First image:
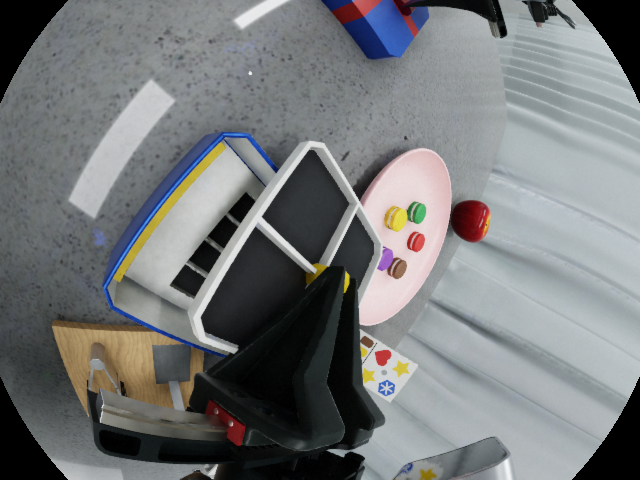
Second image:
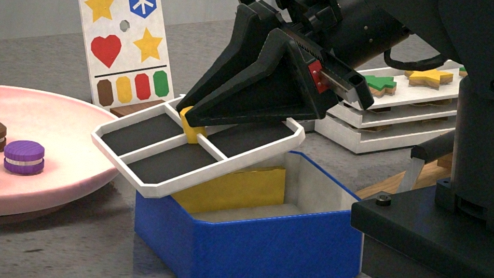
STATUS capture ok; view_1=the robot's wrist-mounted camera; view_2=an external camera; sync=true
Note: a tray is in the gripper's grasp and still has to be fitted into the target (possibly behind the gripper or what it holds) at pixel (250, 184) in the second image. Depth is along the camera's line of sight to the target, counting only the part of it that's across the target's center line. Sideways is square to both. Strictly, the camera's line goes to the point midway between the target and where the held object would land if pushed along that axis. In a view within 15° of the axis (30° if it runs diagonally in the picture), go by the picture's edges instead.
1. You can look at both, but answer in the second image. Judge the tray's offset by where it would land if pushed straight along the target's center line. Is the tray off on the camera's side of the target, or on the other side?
the other side
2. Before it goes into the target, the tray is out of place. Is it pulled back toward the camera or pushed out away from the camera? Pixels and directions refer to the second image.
Pushed out
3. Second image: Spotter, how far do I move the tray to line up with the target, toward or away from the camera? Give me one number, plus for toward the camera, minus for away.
+13 mm
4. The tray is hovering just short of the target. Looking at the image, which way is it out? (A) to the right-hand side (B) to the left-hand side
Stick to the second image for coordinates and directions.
B
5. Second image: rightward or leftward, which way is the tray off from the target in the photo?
leftward
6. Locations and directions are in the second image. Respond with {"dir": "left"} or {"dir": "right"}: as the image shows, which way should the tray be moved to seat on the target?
{"dir": "right"}
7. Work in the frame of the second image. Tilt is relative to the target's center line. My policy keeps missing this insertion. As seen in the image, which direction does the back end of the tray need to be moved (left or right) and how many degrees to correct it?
Right, 14 degrees
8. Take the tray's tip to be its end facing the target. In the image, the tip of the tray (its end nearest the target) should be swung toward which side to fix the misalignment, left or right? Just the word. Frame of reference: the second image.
left
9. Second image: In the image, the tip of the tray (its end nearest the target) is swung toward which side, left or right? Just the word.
right
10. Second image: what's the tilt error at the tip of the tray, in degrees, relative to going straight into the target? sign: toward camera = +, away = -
-7°
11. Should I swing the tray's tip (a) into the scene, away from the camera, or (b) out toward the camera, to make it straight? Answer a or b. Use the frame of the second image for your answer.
b
